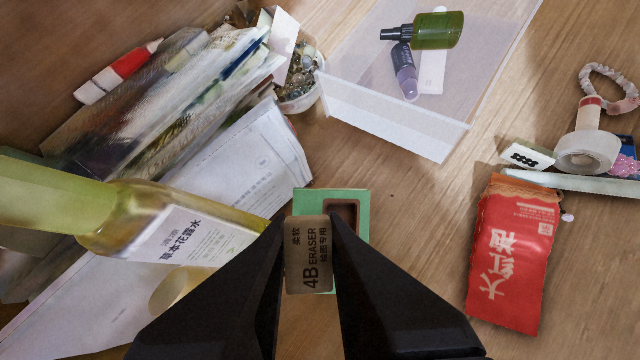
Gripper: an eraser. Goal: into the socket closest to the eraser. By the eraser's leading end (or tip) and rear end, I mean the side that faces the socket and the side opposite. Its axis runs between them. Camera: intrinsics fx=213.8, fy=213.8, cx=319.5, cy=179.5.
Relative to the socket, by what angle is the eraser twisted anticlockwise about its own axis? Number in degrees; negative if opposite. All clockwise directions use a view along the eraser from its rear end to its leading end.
3

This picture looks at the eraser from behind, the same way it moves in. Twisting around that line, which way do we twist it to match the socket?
Clockwise.

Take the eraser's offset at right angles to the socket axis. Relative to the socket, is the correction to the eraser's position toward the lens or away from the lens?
Away from the lens

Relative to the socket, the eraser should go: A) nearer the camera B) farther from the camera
B
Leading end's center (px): (308, 248)
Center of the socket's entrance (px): (340, 227)
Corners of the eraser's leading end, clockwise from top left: (285, 215), (328, 213), (330, 279), (287, 282)
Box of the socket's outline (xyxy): [324, 202, 357, 251]
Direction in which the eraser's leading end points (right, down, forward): [-0.06, -0.05, 1.00]
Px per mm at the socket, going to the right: 1.2

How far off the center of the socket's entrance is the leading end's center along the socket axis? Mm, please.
Unclear at this size: probably 36 to 55 mm. A closer look would settle it.
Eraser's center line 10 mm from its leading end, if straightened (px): (308, 255)
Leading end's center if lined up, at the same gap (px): (353, 251)
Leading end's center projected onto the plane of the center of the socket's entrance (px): (308, 225)
